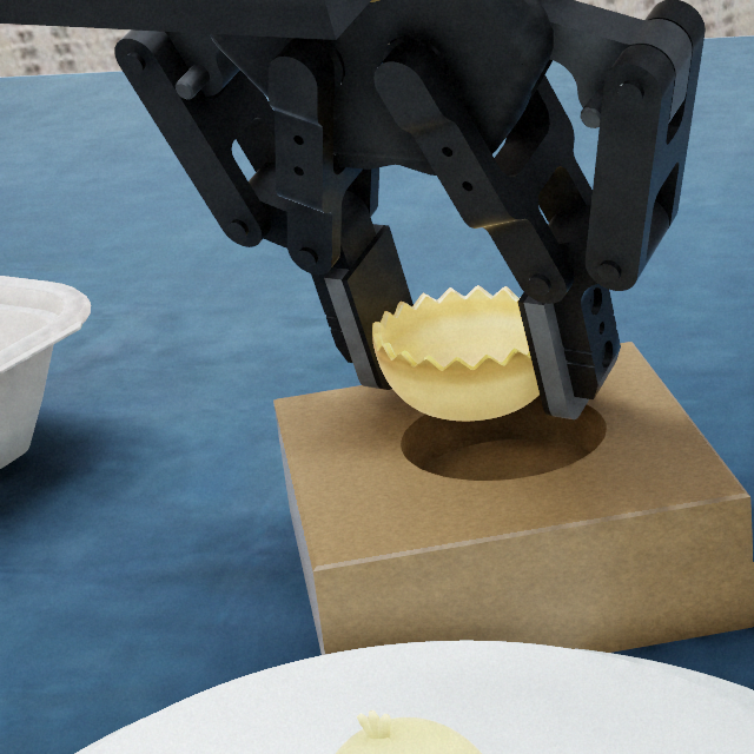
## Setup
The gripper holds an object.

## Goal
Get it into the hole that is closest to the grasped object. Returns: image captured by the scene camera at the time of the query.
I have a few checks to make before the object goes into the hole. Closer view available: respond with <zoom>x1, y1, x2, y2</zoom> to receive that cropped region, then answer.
<zoom>290, 190, 680, 580</zoom>
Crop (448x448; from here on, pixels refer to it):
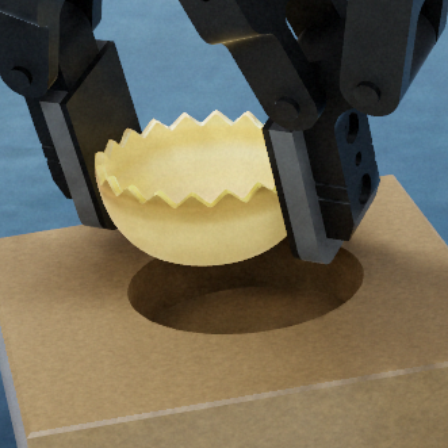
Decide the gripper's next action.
Move the object 6.2 mm to the right and 15.0 mm nearer to the camera. Then guide it straight in.
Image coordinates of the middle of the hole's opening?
(244, 281)
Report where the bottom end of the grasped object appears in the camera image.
(211, 242)
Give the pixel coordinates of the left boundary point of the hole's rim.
(127, 292)
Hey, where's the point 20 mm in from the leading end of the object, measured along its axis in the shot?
(205, 156)
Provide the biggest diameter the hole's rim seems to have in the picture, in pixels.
237 px
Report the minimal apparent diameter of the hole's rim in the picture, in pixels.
99 px
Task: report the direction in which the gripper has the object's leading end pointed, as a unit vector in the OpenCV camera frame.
[0.09, 0.91, 0.40]
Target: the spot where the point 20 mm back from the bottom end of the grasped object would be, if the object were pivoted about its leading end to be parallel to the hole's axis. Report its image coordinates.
(202, 156)
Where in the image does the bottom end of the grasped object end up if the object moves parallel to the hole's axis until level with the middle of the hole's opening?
(212, 254)
